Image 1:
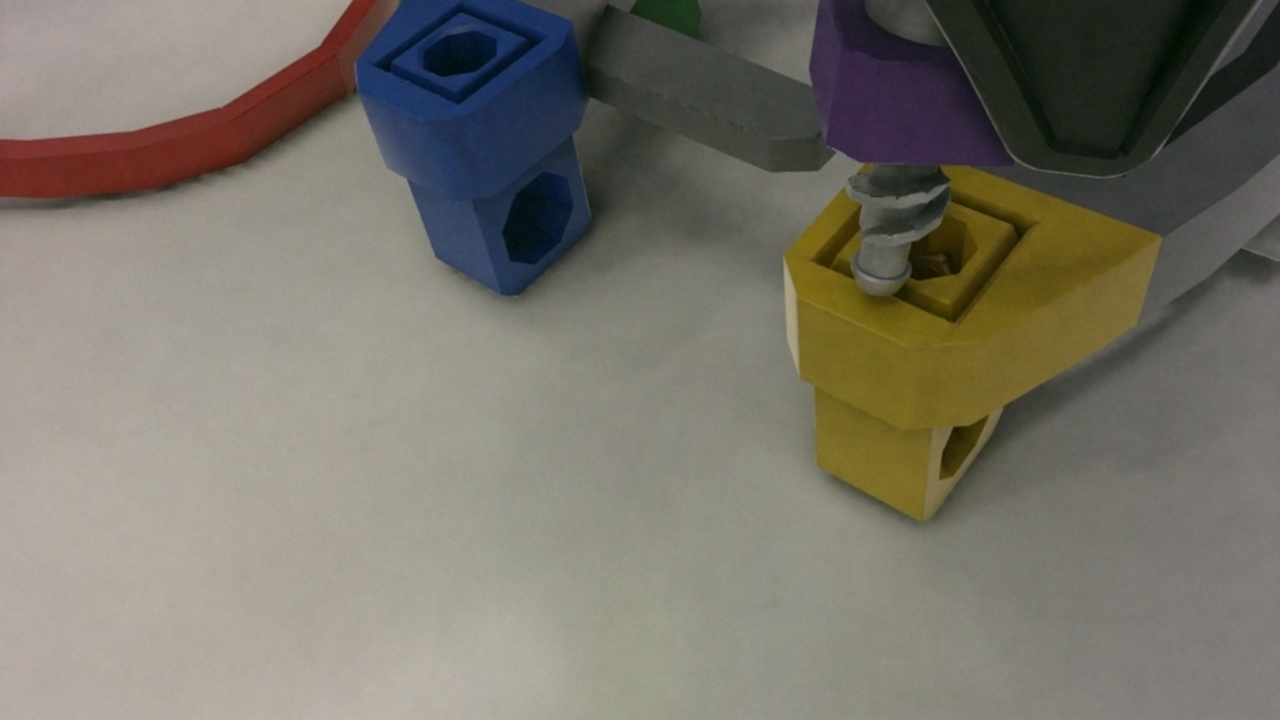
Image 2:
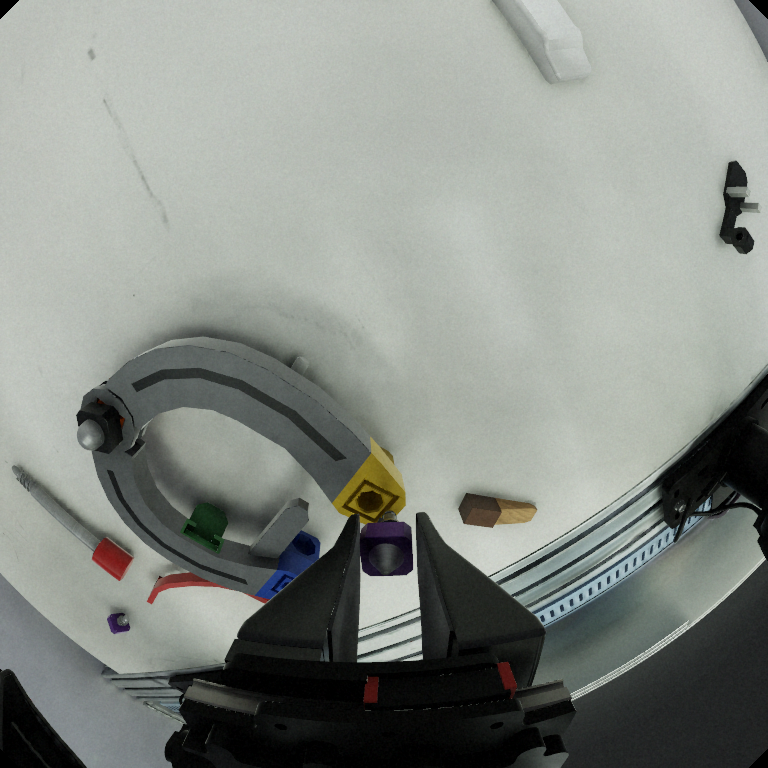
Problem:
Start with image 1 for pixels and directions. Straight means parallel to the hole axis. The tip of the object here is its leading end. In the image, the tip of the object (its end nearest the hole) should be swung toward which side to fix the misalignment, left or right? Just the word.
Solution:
right
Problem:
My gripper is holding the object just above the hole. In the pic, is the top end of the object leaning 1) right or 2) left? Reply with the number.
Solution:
1
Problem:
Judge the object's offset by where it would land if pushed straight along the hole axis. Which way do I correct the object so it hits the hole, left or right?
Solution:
right
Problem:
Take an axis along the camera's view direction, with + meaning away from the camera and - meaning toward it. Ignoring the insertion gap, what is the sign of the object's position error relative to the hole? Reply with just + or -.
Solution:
-
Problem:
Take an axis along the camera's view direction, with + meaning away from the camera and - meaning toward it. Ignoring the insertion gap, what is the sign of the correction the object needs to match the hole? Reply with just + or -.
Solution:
+
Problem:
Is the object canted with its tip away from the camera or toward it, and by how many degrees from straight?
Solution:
Tip toward the camera, 8°
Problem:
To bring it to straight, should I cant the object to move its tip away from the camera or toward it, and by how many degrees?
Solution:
Tip away from the camera, 8°
